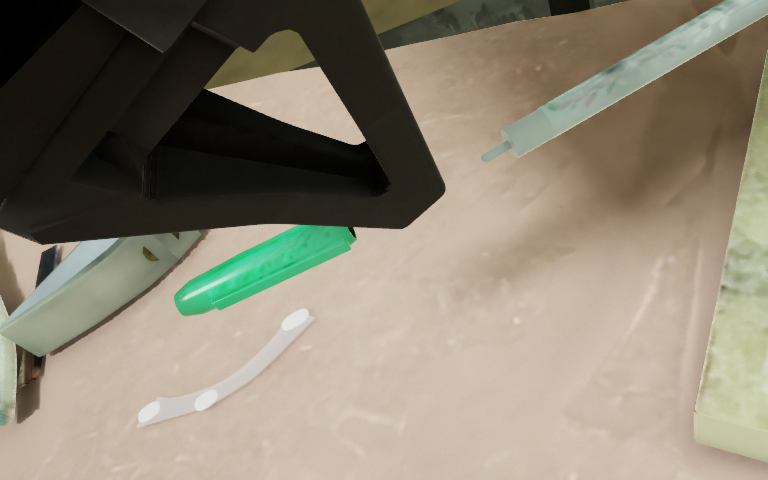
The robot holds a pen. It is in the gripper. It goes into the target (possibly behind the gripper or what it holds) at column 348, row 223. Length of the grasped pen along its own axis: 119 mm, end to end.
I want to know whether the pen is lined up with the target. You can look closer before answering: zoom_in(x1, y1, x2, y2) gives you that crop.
zoom_in(220, 0, 650, 430)
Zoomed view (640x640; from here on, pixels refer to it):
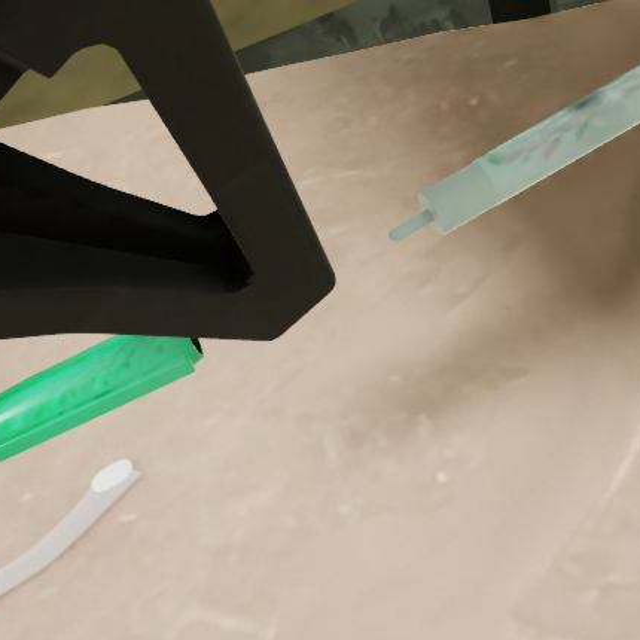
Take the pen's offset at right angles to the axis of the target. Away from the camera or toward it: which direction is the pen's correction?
Away from the camera.
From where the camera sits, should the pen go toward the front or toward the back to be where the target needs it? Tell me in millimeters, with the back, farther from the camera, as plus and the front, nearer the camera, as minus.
+3 mm
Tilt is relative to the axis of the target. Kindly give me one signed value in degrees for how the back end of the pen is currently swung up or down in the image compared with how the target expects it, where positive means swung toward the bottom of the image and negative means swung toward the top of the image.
-4°
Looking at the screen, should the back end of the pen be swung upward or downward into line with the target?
downward
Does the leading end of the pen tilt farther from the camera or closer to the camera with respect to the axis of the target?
closer
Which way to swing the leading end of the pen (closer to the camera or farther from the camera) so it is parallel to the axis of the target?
farther
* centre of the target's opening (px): [191, 333]
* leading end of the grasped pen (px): [389, 238]
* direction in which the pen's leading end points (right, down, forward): [-0.87, 0.50, 0.02]
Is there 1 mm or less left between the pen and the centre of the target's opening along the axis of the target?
no
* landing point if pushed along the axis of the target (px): [189, 335]
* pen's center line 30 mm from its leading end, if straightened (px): [575, 148]
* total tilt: 7°
